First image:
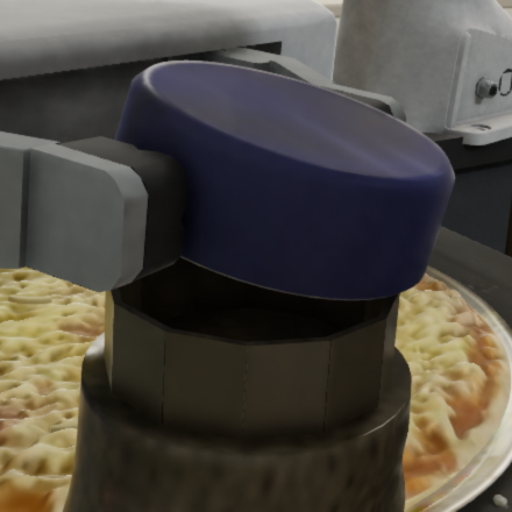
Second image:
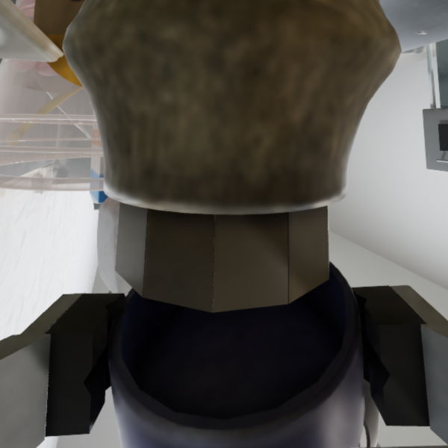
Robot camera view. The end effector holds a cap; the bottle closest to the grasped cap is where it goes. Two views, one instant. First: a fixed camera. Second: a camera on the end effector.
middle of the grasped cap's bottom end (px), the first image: (266, 222)
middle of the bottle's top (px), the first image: (254, 280)
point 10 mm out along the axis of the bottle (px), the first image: (258, 225)
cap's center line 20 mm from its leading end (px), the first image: (299, 115)
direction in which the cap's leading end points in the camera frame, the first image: [-0.29, 0.92, 0.25]
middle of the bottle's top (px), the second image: (226, 250)
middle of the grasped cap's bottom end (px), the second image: (234, 293)
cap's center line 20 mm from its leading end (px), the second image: (241, 371)
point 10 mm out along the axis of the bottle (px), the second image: (225, 293)
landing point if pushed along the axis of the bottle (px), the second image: (235, 249)
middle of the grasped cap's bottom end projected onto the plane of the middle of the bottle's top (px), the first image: (262, 276)
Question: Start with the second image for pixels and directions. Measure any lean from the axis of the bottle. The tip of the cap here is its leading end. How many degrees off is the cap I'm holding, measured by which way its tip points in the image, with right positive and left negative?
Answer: -7°
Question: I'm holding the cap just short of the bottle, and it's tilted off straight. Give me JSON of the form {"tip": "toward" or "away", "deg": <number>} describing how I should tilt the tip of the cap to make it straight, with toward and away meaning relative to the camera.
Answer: {"tip": "away", "deg": 11}
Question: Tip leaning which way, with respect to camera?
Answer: Toward the camera.
